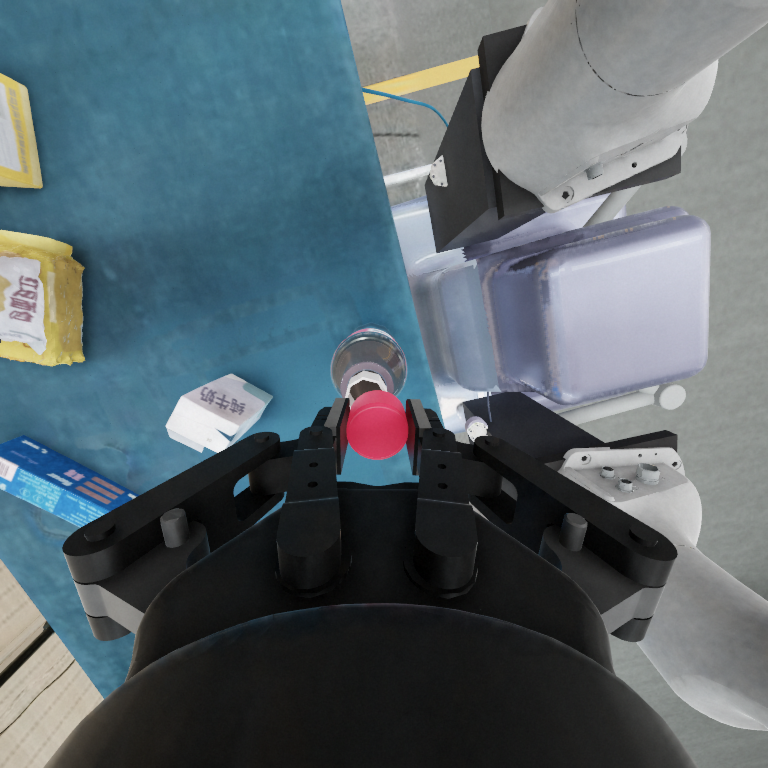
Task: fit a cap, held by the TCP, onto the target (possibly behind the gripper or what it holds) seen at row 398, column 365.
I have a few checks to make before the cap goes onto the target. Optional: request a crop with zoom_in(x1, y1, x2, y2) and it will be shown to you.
zoom_in(320, 350, 450, 480)
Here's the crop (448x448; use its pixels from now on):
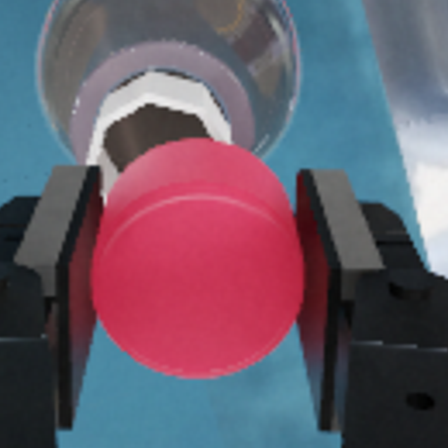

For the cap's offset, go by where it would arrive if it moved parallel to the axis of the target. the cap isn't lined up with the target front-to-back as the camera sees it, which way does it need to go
forward, toward the camera

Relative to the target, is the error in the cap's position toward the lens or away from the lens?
Away from the lens

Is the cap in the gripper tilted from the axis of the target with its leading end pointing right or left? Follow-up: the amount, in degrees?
Left, 0.1 degrees

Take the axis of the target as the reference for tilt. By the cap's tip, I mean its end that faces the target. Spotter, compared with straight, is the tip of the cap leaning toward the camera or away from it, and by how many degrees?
Toward the camera, 2.6°

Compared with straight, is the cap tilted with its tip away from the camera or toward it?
It's tilted with its tip toward the camera.

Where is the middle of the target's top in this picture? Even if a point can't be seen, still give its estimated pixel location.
(158, 166)

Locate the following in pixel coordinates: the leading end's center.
(197, 230)

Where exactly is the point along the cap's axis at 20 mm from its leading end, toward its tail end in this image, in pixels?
(198, 287)

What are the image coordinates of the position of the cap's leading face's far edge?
(192, 316)

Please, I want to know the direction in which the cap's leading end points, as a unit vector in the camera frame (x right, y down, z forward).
[-0.02, -0.29, 0.96]

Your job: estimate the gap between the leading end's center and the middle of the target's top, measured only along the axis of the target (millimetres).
11.6 mm

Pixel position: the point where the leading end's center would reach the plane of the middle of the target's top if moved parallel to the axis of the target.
(197, 205)

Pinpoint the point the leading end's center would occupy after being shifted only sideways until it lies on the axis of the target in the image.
(155, 188)

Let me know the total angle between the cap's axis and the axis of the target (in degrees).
2.6 degrees
